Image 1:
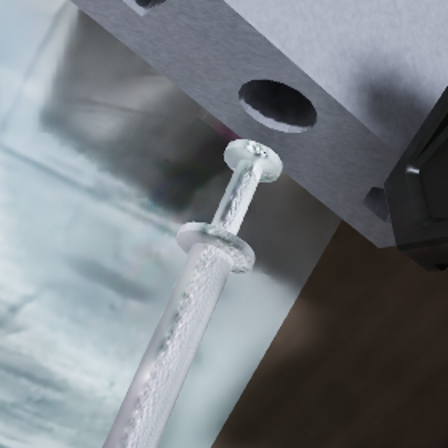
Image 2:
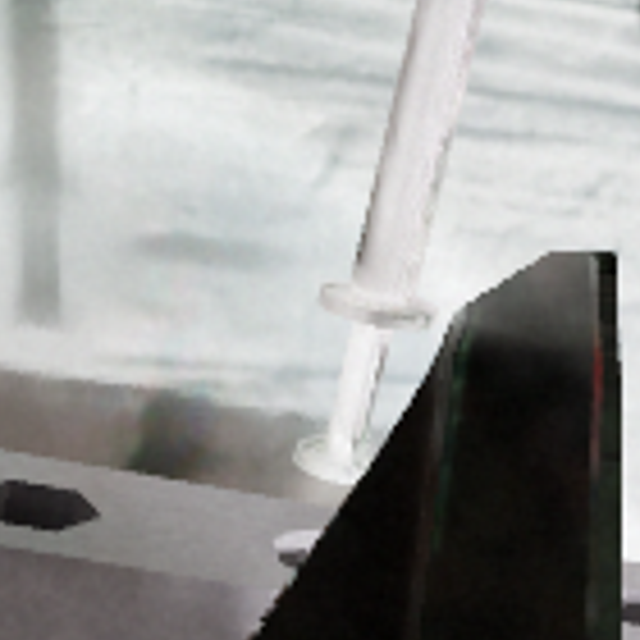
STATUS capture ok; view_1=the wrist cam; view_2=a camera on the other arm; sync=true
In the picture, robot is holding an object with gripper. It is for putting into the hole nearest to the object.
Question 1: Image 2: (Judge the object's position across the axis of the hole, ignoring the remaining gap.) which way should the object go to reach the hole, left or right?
right
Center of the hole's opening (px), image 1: [277, 106]
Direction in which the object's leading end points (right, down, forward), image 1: [0.36, -0.83, 0.43]
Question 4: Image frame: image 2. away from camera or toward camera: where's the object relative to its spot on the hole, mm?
away from camera, 3.4 mm
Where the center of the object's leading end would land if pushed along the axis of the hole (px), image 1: [271, 118]
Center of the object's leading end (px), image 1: [254, 157]
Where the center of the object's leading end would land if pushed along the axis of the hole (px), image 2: [322, 541]
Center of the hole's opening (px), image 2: [338, 556]
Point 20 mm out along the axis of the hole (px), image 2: [381, 374]
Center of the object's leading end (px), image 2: [340, 466]
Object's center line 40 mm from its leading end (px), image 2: [426, 105]
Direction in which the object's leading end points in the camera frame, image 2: [-0.24, 0.97, 0.07]
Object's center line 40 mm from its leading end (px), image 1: [160, 374]
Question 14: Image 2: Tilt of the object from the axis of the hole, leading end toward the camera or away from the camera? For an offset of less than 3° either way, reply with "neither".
neither
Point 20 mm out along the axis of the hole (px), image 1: [234, 205]
